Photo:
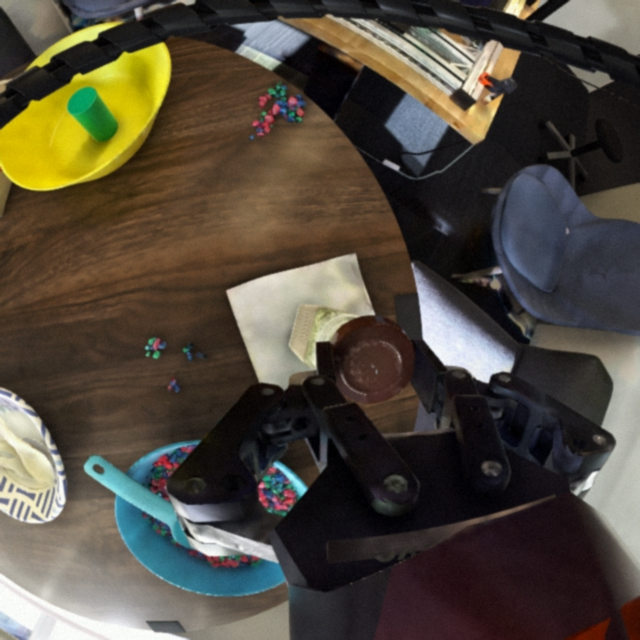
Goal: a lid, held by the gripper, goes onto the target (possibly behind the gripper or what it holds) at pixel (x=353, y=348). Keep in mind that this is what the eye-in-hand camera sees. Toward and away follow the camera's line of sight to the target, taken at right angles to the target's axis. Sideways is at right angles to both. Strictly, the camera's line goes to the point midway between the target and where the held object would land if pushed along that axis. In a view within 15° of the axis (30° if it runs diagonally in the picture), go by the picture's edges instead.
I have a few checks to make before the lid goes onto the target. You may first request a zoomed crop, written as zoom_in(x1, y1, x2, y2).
zoom_in(280, 260, 440, 420)
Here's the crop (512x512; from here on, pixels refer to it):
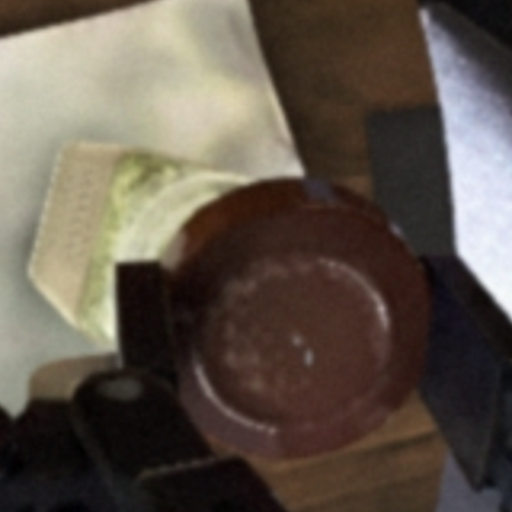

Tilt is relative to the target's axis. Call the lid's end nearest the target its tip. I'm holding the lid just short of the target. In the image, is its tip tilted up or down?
Up

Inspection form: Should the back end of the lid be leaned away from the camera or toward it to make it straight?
The back end should be leaned 3.9° away from the camera.

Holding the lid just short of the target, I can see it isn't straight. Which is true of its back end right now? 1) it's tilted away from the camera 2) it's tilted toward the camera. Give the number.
2

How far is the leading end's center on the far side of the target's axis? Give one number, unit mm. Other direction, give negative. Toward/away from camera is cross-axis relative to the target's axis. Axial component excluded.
0.2
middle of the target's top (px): x=233, y=282
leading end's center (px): x=284, y=306
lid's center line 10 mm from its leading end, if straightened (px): x=308, y=317
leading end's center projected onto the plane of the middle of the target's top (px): x=234, y=283
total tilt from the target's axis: 19.7 degrees
